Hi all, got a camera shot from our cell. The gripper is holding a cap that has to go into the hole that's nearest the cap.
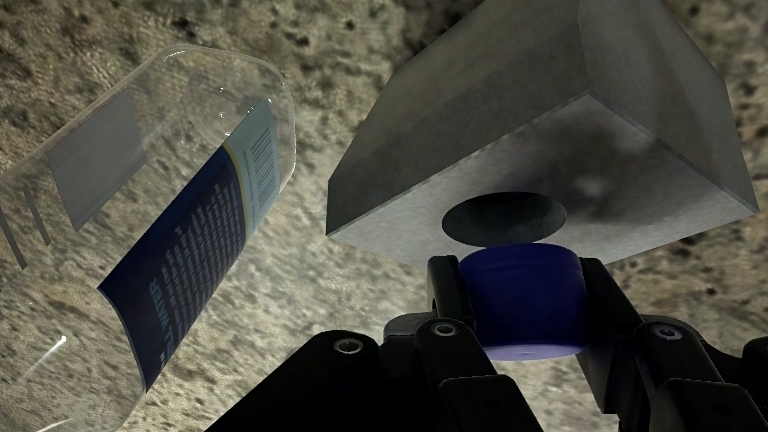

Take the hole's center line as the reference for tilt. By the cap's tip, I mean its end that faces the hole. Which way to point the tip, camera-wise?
Away from the camera.
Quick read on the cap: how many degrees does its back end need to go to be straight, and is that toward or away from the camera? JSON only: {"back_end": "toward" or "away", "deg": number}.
{"back_end": "toward", "deg": 7}
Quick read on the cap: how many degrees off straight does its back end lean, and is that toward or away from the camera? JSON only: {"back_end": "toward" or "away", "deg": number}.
{"back_end": "away", "deg": 7}
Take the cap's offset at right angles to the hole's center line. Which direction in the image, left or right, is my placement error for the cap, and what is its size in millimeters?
Right, 2.4 mm
